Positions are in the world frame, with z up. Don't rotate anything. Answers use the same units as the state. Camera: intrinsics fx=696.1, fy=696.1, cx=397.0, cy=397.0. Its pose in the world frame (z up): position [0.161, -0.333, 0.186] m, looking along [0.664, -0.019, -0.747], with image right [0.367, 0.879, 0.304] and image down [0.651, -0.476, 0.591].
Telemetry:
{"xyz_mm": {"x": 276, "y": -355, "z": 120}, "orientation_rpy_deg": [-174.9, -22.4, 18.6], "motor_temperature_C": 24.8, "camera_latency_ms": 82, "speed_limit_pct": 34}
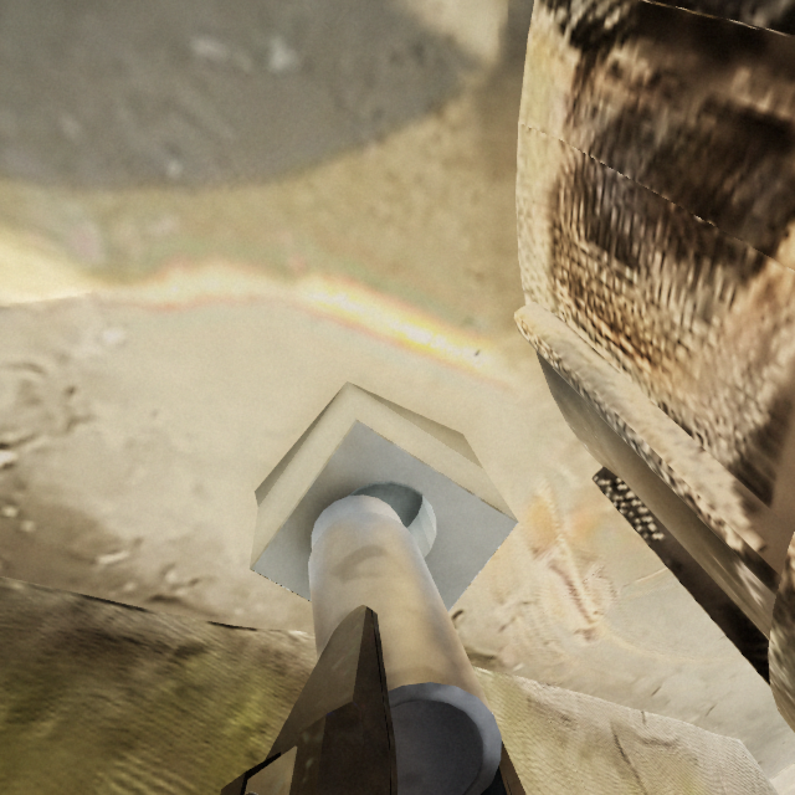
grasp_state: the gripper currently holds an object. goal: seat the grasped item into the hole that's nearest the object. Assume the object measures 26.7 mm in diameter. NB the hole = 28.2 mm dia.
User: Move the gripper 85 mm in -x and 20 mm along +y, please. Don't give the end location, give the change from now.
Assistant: {"x": -85, "y": 20, "z": 0}
